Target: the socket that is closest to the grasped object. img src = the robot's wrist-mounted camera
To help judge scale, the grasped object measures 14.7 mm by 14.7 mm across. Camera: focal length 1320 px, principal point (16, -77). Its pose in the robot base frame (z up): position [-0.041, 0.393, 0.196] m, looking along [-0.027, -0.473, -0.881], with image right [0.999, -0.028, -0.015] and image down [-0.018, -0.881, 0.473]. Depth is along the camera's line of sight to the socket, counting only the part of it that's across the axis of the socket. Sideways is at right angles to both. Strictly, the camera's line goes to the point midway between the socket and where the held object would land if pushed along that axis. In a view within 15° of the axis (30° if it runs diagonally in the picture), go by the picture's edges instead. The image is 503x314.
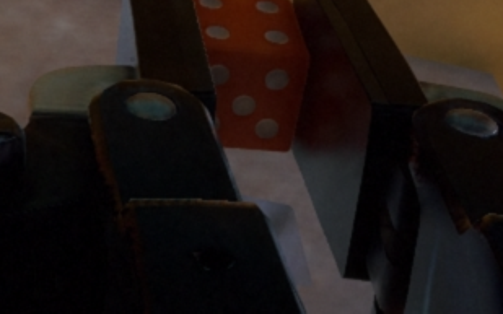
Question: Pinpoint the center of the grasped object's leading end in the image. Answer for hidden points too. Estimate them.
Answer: (225, 117)

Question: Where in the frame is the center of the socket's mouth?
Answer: (245, 233)

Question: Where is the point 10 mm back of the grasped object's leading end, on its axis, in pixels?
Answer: (237, 52)

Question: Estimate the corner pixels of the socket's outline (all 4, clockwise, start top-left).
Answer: (182, 183), (292, 205), (313, 288), (194, 264)

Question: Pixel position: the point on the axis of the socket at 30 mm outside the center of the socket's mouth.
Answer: (322, 55)

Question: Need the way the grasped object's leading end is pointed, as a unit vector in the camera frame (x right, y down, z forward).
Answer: [-0.08, 0.89, 0.45]

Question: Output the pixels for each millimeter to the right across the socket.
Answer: 7.6

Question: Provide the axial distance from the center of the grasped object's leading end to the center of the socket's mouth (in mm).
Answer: 16.7

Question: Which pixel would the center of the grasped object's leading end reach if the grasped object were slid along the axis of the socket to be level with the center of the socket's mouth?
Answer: (186, 213)

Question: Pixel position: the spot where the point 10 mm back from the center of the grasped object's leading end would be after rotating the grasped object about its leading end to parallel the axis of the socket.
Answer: (250, 55)

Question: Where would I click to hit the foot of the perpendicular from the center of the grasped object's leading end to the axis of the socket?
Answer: (287, 137)

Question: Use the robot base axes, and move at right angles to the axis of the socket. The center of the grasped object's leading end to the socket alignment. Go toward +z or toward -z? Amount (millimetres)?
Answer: 1.7 mm +z

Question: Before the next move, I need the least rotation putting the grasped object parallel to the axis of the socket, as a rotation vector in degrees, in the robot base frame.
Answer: [1, 0, -9]

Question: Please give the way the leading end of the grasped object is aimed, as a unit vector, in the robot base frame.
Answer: [-0.11, -0.99, 0.02]

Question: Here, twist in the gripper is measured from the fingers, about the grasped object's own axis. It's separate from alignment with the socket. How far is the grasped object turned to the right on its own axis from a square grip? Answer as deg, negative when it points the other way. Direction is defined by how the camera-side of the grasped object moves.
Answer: 0

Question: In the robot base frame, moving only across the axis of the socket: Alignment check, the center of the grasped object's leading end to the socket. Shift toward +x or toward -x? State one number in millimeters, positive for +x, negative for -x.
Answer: 7.9

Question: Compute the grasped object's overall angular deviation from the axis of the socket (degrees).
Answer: 9
